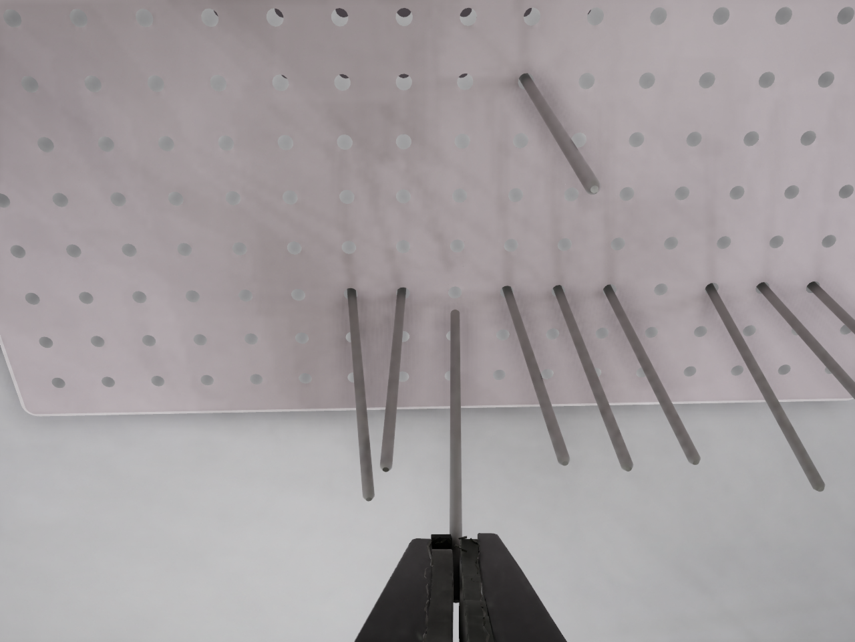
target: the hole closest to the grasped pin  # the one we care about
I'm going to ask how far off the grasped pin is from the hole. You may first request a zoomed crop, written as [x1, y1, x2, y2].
[340, 250, 520, 430]
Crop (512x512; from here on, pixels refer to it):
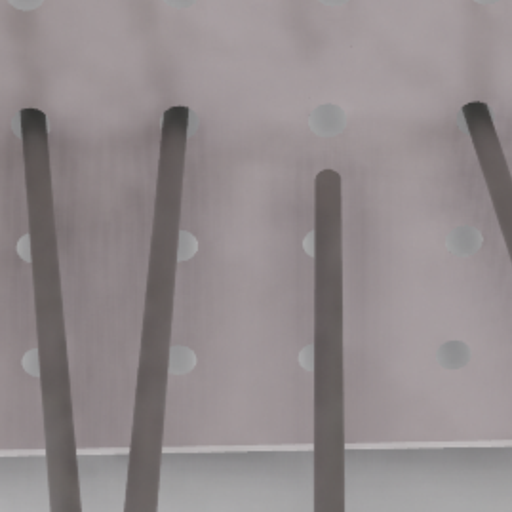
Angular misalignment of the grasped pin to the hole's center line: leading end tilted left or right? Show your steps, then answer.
Leading end at [328, 173]
20 mm back along its center line: [328, 402]
If it were straight, that would be at [352, 358]
The difference has a component of 28.9 px left
At about 17.86 px/mm, that's 28.9 / 17.86 = 1.6 mm
Its back end leans asin(1.6 / 20) = 5° that way, so its leading end points right
Answer: right
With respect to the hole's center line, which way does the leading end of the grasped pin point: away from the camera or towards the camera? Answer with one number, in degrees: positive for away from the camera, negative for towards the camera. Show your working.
If it were straight, the grasped pin would be seen about 31° from end-on
It's seen about 40° from end-on
Its back end leans 40 - 31 = 9° away from the camera, so its leading end points towards the camera
Answer: -9
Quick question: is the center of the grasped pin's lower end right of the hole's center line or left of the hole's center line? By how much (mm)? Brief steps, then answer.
Leading end at [328, 173], hole at [327, 120]
Gap along the axis ≈ 6.9 mm
Pushed straight in, it lands at [321, 120]
Its miss has a component of 6.5 px left
Scale that way ≈ 14.98 px/mm
Offset = 6.5 / 14.98 = 0.4 mm
Answer: left, 0.4 mm
